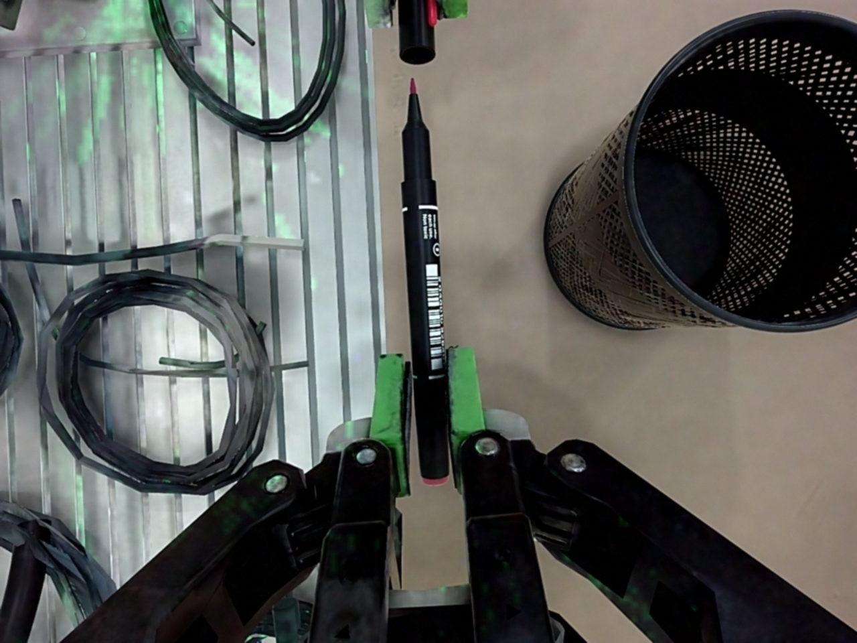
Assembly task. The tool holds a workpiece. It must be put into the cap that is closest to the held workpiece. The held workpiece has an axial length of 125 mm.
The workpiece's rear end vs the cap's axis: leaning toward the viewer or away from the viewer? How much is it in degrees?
4° away

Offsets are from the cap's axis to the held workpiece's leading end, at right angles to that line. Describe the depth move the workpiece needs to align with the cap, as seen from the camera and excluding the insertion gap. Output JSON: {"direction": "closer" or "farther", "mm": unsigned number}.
{"direction": "closer", "mm": 2}

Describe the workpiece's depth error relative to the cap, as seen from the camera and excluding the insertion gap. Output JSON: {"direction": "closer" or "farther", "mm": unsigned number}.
{"direction": "farther", "mm": 2}

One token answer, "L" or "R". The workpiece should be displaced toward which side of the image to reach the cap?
R

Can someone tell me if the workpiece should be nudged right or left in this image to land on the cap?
It should be nudged right.

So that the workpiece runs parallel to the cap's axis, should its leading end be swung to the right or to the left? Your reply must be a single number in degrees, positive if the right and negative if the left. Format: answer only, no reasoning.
1

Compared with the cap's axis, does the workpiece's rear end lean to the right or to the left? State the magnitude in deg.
1° right
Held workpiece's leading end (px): [412, 77]
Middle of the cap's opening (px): [417, 55]
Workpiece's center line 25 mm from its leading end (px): [417, 162]
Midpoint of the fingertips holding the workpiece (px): [429, 380]
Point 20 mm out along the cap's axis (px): [419, 122]
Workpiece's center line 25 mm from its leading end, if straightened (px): [415, 160]
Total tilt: 4°
